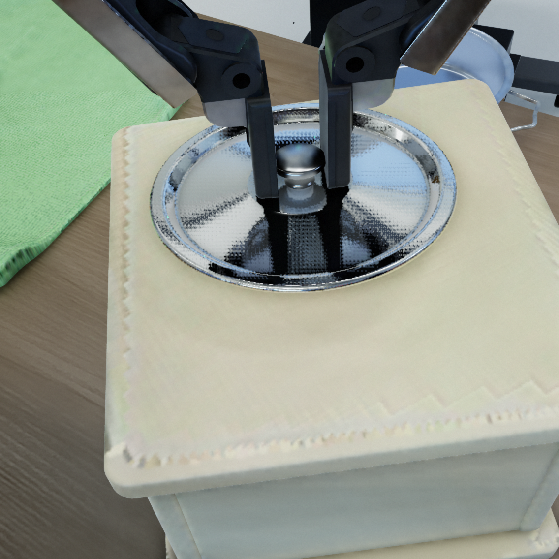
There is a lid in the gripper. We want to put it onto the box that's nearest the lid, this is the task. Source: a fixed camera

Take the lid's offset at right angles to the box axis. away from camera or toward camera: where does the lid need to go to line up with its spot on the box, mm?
toward camera, 11.7 mm
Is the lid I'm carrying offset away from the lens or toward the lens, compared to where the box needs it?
It's offset away from the lens.
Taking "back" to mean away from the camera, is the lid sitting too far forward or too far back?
too far back
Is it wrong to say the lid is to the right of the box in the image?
Yes
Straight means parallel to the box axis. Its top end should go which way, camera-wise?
Toward the camera.
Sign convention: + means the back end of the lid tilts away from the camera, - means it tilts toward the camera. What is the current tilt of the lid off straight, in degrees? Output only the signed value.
+8
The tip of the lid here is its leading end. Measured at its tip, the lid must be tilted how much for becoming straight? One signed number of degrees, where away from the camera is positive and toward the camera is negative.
+8°
